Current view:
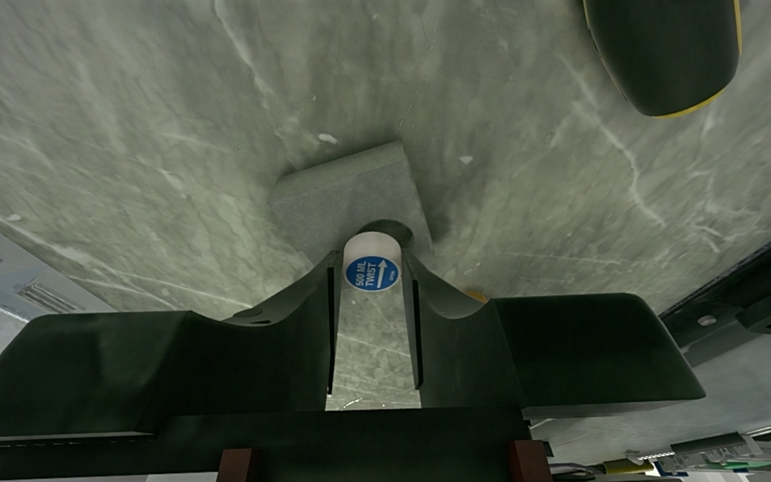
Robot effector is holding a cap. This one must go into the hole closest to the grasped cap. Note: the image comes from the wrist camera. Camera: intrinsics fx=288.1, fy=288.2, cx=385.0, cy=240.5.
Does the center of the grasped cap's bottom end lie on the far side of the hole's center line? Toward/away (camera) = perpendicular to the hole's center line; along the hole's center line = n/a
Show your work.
Leading end at (372, 253), hole at (384, 242)
Gap along the axis ≈ 2.6 mm
Pushed straight in, it lands at (372, 249)
Its miss has a component of 7.0 px to the far side
Scale that way ≈ 1.36 px/mm
Offset = 7.0 / 1.36 = 5.1 mm
Answer: Yes

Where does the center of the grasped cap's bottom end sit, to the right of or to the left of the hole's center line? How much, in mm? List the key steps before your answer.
Leading end at (372, 253), hole at (384, 242)
Gap along the axis ≈ 2.6 mm
Pushed straight in, it lands at (372, 249)
Its miss has a component of 12.1 px left
Scale that way ≈ 1.89 px/mm
Offset = 12.1 / 1.89 = 6.4 mm
Answer: Left, 6.4 mm

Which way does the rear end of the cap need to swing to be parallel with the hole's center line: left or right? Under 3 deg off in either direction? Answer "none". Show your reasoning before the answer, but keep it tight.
Leading end at (372, 253)
10 mm back along its center line: (372, 267)
If it were straight, that would be at (372, 267)
The difference has a component of 0.2 px right
At about 1.99 px/mm, that's 0.2 / 1.99 = 0.1 mm
Its rear end leans asin(0.1 / 10) = 1° that way, so its leading end points left
Answer: none
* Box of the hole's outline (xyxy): [354, 219, 414, 262]
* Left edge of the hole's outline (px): (354, 242)
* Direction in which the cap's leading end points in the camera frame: [-0.02, -0.68, 0.74]
